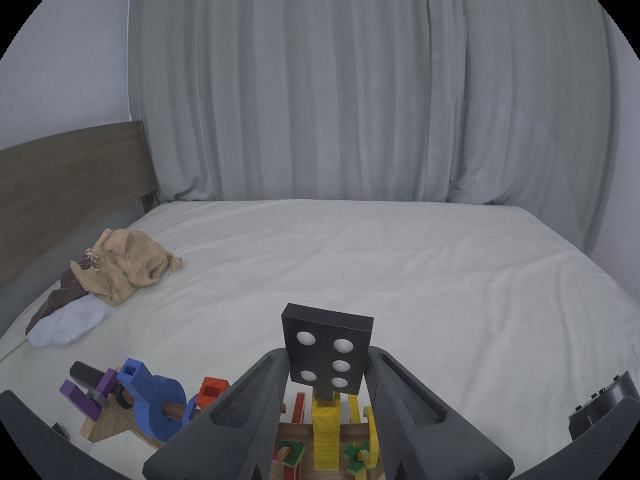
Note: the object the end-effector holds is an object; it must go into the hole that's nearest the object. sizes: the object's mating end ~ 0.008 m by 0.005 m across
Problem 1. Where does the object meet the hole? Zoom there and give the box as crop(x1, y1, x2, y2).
crop(280, 350, 380, 450)
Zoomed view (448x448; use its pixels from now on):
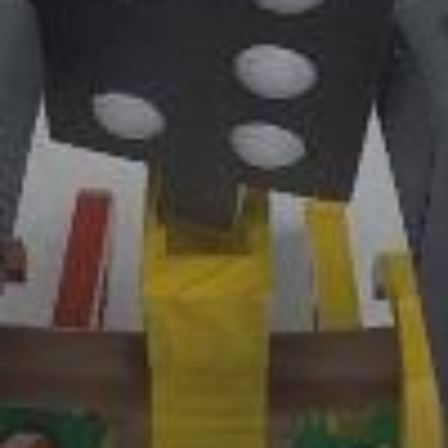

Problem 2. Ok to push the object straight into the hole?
No. Roll the object 13.7° counterclockwise, as seen from its rear end. Then guide it straight in.

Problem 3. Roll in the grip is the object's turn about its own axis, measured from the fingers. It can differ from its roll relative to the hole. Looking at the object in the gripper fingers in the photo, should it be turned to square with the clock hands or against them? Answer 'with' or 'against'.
against

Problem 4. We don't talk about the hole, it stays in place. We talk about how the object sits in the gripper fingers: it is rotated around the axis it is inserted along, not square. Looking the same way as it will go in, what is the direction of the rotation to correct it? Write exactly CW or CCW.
CCW
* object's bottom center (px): (203, 216)
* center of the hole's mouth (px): (207, 226)
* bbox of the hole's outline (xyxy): [159, 199, 253, 253]
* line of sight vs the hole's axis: 27.7°
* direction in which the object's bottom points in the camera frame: [0.00, 0.89, 0.45]
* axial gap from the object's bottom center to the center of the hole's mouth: 3.2 mm
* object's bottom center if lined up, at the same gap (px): (206, 213)
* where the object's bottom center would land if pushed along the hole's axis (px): (203, 228)
